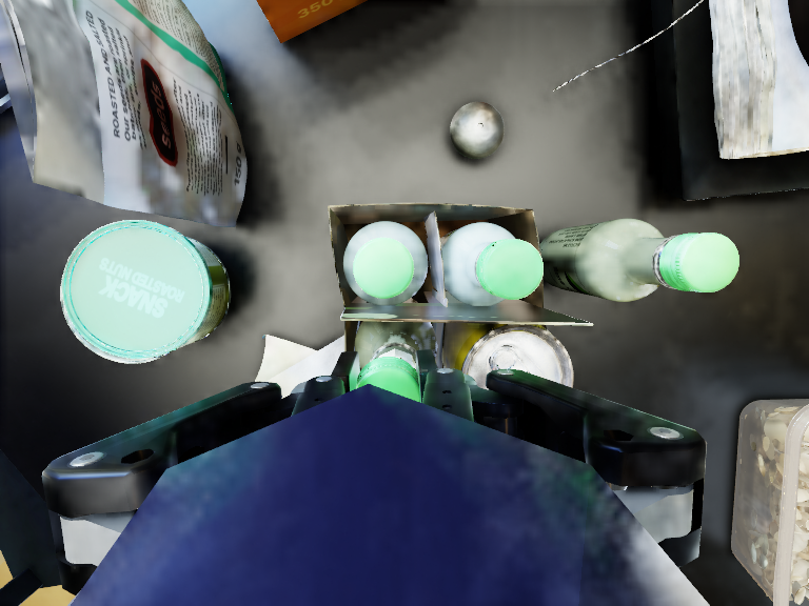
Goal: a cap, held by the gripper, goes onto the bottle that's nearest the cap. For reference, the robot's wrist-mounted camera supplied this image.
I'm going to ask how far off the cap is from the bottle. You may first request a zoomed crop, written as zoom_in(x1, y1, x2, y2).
zoom_in(320, 320, 430, 430)
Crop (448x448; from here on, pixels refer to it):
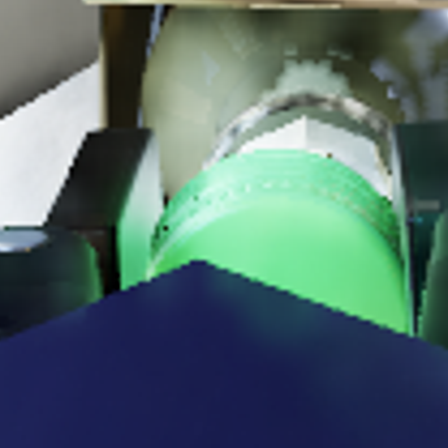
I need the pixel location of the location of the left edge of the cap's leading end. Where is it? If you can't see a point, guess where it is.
(147,270)
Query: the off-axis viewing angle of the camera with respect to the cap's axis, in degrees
17
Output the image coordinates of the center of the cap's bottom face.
(279,273)
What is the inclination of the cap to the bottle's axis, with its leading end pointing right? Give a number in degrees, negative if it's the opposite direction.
0
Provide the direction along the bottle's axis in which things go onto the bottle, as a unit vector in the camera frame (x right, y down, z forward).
[-0.02, -0.11, 0.99]
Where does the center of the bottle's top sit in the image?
(309,239)
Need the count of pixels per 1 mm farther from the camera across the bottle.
9.2
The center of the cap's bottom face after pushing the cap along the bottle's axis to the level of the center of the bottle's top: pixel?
(281,236)
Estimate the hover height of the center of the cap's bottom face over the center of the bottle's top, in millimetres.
12.8
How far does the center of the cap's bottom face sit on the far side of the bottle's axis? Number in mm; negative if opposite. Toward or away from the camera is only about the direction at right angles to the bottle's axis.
-0.3
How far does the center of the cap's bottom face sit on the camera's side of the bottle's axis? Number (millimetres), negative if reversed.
0.3
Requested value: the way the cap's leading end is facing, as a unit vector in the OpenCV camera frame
[-0.03, -0.11, 0.99]
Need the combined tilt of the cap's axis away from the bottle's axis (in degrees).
0
